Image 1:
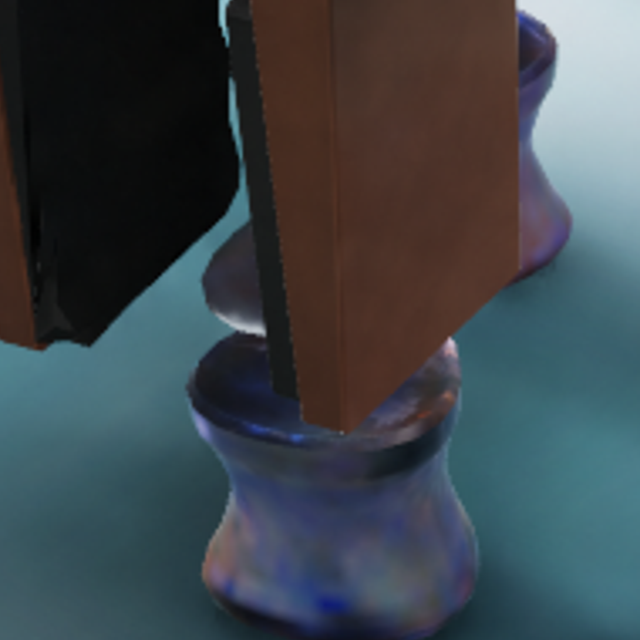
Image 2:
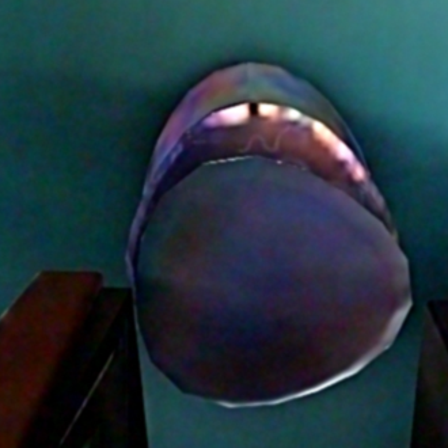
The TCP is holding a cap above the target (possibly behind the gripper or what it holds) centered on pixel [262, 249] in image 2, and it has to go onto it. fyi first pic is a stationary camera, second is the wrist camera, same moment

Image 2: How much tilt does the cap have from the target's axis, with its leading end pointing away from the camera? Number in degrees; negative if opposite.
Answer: -5

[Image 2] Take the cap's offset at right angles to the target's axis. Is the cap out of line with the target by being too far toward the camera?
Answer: Yes

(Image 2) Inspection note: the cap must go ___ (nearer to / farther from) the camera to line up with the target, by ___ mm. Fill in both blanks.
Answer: Farther from, 0.7 mm

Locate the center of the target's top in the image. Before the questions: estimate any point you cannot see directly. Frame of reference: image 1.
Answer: (331, 368)

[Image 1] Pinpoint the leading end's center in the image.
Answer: (326, 270)

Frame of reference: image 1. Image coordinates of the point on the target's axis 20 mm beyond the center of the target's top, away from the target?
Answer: (312, 164)

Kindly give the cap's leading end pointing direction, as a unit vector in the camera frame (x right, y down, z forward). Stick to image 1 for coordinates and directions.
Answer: [0.08, 0.77, 0.63]

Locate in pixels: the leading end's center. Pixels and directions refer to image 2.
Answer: (266, 285)

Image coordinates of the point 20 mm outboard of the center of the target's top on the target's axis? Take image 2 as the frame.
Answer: (272, 362)

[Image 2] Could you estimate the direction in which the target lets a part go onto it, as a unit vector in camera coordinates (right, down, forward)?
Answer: [-0.08, -0.32, 0.94]

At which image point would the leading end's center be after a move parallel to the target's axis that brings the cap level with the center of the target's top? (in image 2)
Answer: (262, 241)

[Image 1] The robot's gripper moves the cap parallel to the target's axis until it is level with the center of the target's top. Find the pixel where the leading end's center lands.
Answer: (335, 364)

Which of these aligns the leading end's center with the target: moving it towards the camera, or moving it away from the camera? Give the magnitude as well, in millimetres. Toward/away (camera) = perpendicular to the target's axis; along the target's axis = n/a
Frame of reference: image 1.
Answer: 0.5 mm towards
